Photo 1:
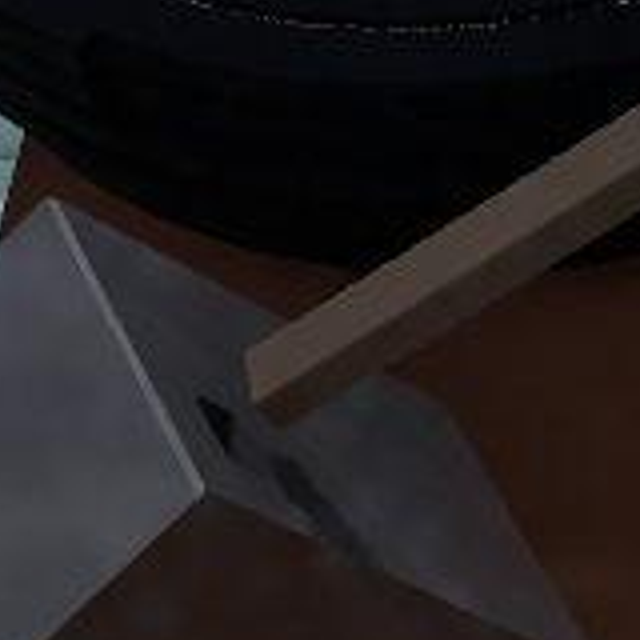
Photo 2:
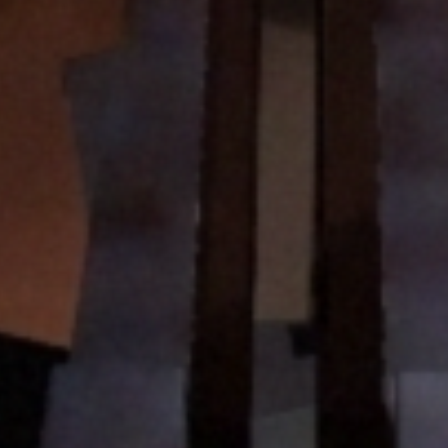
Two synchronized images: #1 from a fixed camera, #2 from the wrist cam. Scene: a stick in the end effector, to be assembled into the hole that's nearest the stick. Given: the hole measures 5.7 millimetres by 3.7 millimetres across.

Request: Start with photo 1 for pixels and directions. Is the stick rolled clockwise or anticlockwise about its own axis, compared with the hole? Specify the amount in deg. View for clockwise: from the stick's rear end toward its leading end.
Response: Clockwise, 13 deg
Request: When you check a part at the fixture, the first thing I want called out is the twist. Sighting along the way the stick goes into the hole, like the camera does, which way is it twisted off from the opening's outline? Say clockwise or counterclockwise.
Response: clockwise
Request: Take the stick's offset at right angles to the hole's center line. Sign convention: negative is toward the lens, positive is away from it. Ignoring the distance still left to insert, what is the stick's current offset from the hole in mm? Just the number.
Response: 3.6
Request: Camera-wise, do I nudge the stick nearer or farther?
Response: nearer
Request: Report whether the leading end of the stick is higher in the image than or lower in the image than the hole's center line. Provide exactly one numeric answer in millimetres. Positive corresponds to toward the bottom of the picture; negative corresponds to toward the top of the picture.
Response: -0.6
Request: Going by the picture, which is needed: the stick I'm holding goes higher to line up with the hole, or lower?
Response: lower
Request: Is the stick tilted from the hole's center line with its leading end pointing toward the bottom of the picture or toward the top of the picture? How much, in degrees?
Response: Up, 11 deg
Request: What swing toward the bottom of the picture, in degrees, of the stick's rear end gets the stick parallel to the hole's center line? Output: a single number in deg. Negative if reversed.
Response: -11
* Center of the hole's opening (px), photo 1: (231, 436)
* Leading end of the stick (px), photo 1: (263, 391)
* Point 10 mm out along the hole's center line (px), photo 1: (349, 324)
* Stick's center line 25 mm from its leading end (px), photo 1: (611, 175)
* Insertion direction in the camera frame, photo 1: [-0.68, 0.67, 0.29]
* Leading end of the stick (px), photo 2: (281, 306)
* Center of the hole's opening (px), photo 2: (321, 333)
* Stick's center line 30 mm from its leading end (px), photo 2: (287, 80)
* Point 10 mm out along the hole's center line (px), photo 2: (307, 280)
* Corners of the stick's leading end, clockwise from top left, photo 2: (253, 290), (310, 292), (310, 321), (251, 319)
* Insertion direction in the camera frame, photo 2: [0.13, 0.49, 0.86]
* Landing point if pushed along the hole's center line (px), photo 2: (284, 317)
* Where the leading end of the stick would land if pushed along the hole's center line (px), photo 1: (237, 416)
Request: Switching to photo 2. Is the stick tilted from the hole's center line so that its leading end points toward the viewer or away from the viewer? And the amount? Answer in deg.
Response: Toward, 5 deg
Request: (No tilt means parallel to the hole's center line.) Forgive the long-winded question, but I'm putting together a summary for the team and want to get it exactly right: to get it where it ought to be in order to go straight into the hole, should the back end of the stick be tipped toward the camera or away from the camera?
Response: Toward
